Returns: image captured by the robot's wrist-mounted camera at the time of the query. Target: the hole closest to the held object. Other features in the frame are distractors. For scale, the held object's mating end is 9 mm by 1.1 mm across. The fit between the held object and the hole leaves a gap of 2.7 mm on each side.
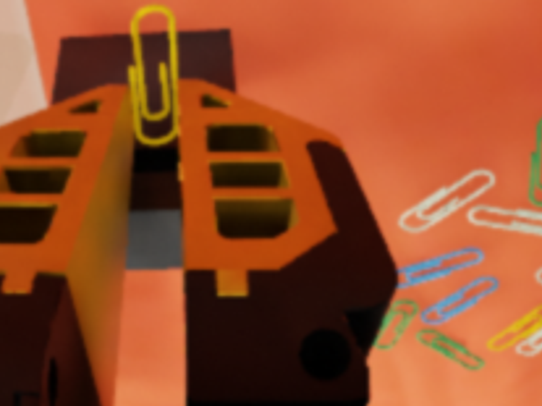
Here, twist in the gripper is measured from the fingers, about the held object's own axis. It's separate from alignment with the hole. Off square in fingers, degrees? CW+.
-13°

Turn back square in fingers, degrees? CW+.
+13°

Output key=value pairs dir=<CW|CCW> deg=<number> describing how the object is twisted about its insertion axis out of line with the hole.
dir=CCW deg=12

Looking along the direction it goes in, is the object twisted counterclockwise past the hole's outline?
Yes.

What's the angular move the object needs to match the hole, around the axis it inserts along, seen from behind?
12 degrees clockwise
